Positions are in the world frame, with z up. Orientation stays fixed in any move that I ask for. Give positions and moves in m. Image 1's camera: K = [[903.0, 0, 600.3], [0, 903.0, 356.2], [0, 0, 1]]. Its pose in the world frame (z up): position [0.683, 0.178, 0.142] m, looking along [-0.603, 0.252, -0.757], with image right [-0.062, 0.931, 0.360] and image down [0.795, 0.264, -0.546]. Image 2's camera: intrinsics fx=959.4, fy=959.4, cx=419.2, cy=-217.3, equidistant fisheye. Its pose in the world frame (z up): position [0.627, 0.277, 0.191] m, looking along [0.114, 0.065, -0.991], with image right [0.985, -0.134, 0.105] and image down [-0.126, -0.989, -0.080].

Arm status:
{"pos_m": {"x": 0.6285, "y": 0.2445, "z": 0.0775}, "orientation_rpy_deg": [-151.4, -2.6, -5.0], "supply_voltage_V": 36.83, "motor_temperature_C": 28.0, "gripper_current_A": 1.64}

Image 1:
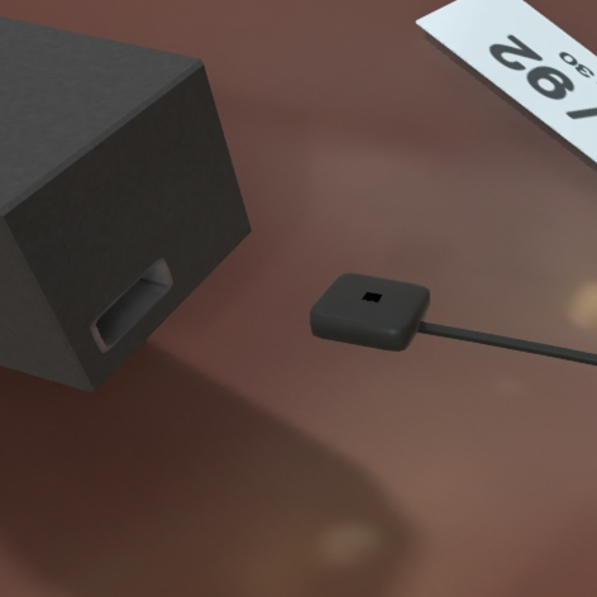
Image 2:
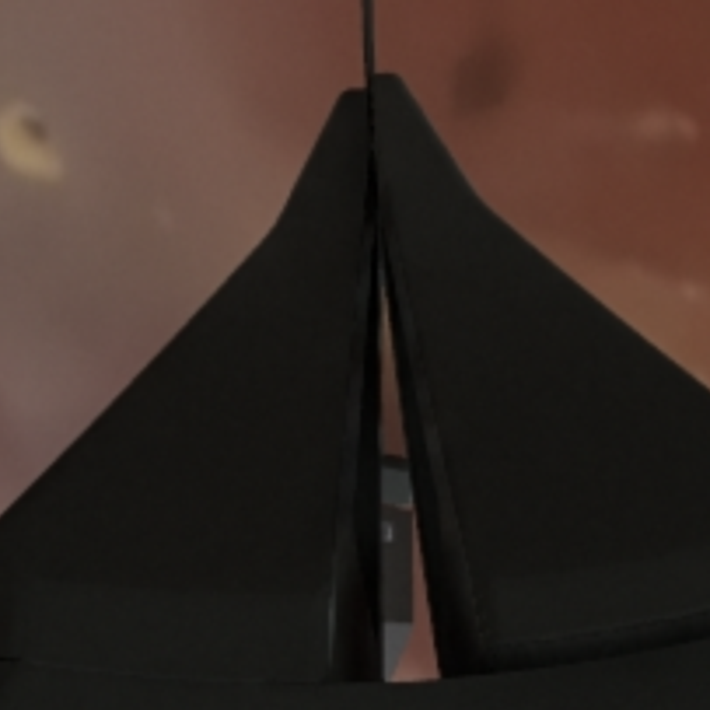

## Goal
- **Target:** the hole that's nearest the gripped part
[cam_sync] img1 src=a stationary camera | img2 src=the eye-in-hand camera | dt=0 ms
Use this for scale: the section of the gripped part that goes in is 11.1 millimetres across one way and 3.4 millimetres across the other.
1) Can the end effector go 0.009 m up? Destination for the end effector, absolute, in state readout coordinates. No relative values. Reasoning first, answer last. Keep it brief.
Now at {"x": 0.6285, "y": 0.2445, "z": 0.0775}
Move by {"x": 0.0000, "y": 0.0000, "z": 0.0090}
x: 0.6285 + 0.0000 = 0.6285
y: 0.2445 + 0.0000 = 0.2445
z: 0.0775 + 0.0090 = 0.0865
Final answer: {"x": 0.6285, "y": 0.2445, "z": 0.0865}

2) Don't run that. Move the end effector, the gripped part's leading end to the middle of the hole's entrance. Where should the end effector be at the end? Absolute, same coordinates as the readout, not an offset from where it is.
{"x": 0.6225, "y": 0.2220, "z": 0.0586}
